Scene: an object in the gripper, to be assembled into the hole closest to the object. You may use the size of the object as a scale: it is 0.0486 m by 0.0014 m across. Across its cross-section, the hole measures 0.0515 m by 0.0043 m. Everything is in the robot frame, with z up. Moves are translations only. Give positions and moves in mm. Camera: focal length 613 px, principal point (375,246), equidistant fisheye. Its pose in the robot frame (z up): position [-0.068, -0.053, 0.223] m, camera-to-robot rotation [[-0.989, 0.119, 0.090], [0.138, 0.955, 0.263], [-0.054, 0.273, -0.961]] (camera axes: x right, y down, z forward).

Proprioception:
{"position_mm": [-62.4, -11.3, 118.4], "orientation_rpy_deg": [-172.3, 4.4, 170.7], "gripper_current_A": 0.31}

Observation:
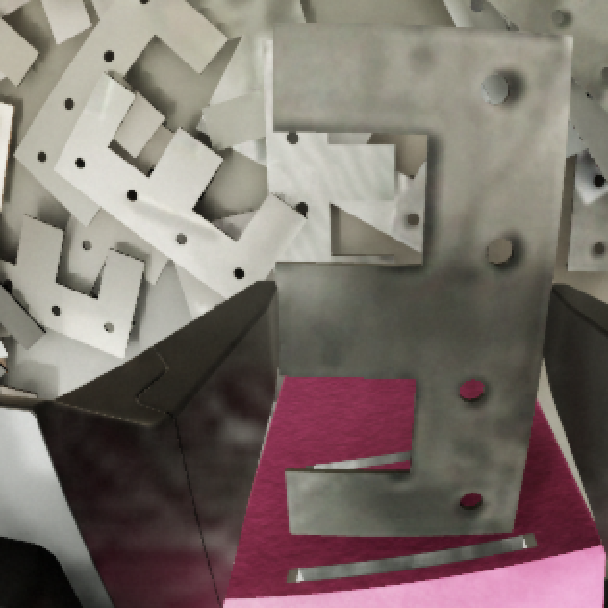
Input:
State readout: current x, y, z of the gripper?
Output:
[-62.4, -11.3, 118.4]
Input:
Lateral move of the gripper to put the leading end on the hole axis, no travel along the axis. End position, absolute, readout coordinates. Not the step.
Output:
[-63.0, -11.3, 119.9]
